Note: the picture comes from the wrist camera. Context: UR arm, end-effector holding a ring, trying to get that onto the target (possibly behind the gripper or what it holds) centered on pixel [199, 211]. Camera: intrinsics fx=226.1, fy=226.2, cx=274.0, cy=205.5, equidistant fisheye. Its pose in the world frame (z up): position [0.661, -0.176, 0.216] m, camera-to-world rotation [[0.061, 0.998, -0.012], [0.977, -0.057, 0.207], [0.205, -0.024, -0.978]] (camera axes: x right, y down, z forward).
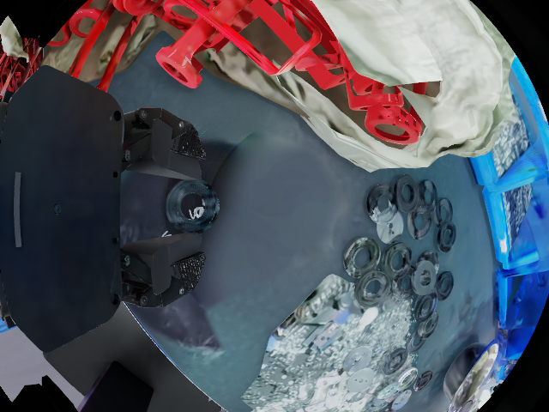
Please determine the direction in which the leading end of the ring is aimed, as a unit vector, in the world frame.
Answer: [0.00, 0.07, -1.00]
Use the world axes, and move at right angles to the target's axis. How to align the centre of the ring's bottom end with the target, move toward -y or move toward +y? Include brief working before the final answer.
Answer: Move to the right ≈ 5.1 mm, along [0.06, 1.00, 0.00]
Move toward the bottom of the picture ≈ 4.8 mm, along [1.00, -0.06, 0.00]
y: 5.1 × 1.0 + 4.8 × -0.06 = 4.8 mm
Final answer: +y
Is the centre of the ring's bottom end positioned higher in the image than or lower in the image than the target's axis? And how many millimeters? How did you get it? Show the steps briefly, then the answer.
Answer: Leading end at (193, 206), target at (199, 211)
Gap along the axis ≈ 3.4 mm
Pushed straight on, it lands at (193, 206)
Its miss has a component of 5.4 px toward the top of the picture
Scale that way ≈ 1.14 px/mm
Offset = 5.4 / 1.14 = 4.7 mm
Final answer: 4.7 mm higher
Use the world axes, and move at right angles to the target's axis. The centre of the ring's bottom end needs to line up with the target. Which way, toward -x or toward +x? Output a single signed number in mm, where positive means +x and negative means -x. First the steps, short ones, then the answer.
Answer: Move to the right ≈ 5.1 mm, along [0.06, 1.00, 0.00]
Move toward the bottom of the picture ≈ 4.8 mm, along [1.00, -0.06, 0.00]
x: 5.1 × 0.06 + 4.8 × 1.0 = 5.1 mm
Final answer: 5.1
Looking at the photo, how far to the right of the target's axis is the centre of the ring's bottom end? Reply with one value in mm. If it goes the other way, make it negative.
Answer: -5.1
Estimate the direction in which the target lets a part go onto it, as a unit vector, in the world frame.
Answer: [0.00, 0.00, -1.00]
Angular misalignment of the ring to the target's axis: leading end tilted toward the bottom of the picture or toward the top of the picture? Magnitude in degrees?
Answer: Hard to tell from this view: somewhere between 27 degrees up and 8 degrees down. A closer look or another angle would help.
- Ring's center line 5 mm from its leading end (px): (191, 206)
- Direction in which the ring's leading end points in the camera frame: [-0.13, 0.02, 0.99]
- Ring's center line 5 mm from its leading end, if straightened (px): (192, 206)
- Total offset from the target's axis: 7.0 mm
